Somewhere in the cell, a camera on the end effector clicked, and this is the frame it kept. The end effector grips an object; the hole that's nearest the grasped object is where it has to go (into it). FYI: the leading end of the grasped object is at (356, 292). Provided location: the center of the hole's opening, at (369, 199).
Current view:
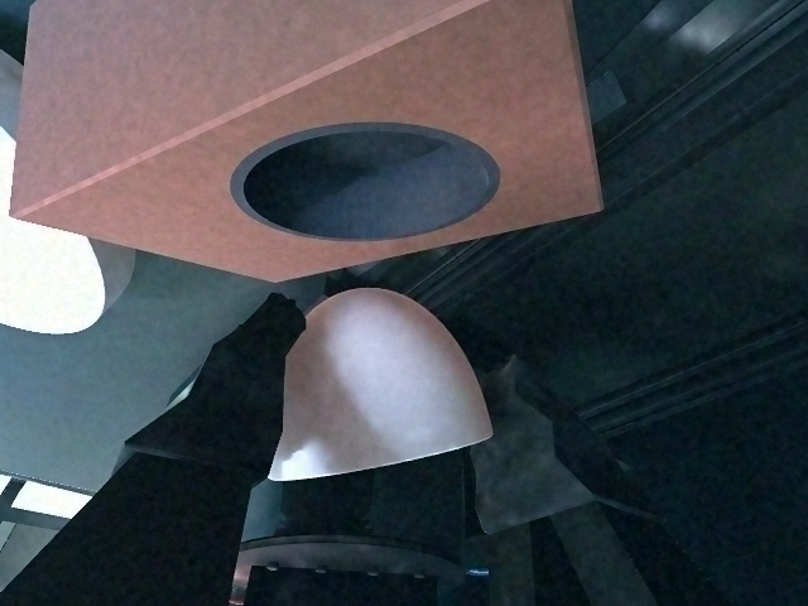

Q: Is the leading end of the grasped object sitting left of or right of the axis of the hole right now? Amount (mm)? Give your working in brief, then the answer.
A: Leading end at (356, 292), hole at (369, 199)
Gap along the axis ≈ 13.3 mm
Pushed straight in, it lands at (353, 224)
Its miss has a component of 17.1 px left
Scale that way ≈ 5.62 px/mm
Offset = 17.1 / 5.62 = 3.0 mm
Final answer: left, 3.0 mm
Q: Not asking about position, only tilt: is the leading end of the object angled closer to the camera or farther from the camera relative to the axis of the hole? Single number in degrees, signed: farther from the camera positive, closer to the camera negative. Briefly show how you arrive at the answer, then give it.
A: If it were straight, the object would be seen about 78° from end-on
It's seen about 73° from end-on
Its back end leans 78 - 73 = 5° closer to the camera, so its leading end points farther from the camera
Final answer: +5
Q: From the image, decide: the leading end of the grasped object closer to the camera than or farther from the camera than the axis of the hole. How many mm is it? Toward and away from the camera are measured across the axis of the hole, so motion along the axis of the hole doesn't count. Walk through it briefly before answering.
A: Leading end at (356, 292), hole at (369, 199)
Gap along the axis ≈ 13.3 mm
Pushed straight in, it lands at (353, 224)
Its miss has a component of 24.5 px farther from the camera
Scale that way ≈ 2.21 px/mm
Offset = 24.5 / 2.21 = 11.1 mm
Final answer: farther, 11.1 mm
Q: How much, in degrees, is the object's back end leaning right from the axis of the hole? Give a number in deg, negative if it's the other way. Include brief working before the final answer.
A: Leading end at (356, 292)
20 mm back along its center line: (374, 401)
If it were straight, that would be at (362, 402)
The difference has a component of 12.1 px right
At about 5.73 px/mm, that's 12.1 / 5.73 = 2.1 mm
Its back end leans asin(2.1 / 20) = 6° that way, so its leading end points left
Final answer: +6
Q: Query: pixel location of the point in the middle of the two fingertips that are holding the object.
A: (399, 333)
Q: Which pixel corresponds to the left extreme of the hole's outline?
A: (247, 203)
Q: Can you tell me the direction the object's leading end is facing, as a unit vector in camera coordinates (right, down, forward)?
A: [-0.18, -0.95, 0.24]
